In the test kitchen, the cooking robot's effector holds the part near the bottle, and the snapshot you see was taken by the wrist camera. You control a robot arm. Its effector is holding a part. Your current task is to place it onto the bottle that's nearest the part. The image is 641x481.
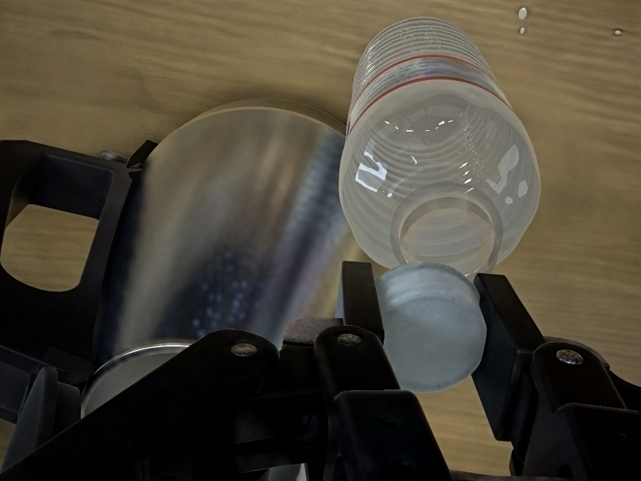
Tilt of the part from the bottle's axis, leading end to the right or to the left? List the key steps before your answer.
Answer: Leading end at [420, 316]
10 mm back along its center line: [426, 340]
If it were straight, that would be at [421, 341]
The difference has a component of 4.2 px to the right
At about 4.6 px/mm, that's 4.2 / 4.6 = 0.9 mm
Its back end leans asin(0.9 / 10) = 5° that way, so its leading end points to the left
=> Left
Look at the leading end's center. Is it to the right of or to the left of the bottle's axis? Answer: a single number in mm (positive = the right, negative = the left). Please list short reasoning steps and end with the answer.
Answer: Leading end at [420, 316], bottle at [449, 253]
Gap along the axis ≈ 25.2 mm
Pushed straight on, it lands at [415, 265]
Its miss has a component of 34.5 px to the left
Scale that way ≈ 3.87 px/mm
Offset = 34.5 / 3.87 = 8.9 mm
=> -8.9
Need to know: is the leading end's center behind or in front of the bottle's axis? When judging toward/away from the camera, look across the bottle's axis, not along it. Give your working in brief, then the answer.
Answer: Leading end at [420, 316], bottle at [449, 253]
Gap along the axis ≈ 25.2 mm
Pushed straight on, it lands at [415, 265]
Its miss has a component of 8.2 px away from the viewer
Scale that way ≈ 3.39 px/mm
Offset = 8.2 / 3.39 = 2.4 mm
=> Behind
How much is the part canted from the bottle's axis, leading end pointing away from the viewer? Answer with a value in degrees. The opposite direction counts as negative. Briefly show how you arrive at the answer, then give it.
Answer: Leading end at [420, 316]
10 mm back along its center line: [426, 340]
If it were straight, that would be at [421, 341]
The difference has a component of 0.4 px toward the viewer
At about 3.83 px/mm, that's 0.4 / 3.83 = 0.1 mm
Its back end leans asin(0.1 / 10) = 1° that way, so its leading end points away from the viewer
=> +1
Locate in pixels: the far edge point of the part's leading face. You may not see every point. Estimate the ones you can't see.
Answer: [427, 367]
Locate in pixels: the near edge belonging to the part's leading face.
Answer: [412, 261]
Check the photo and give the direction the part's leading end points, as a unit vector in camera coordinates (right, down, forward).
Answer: [-0.01, -0.42, 0.91]
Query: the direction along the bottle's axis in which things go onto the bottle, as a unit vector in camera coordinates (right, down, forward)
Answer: [0.08, -0.44, 0.89]
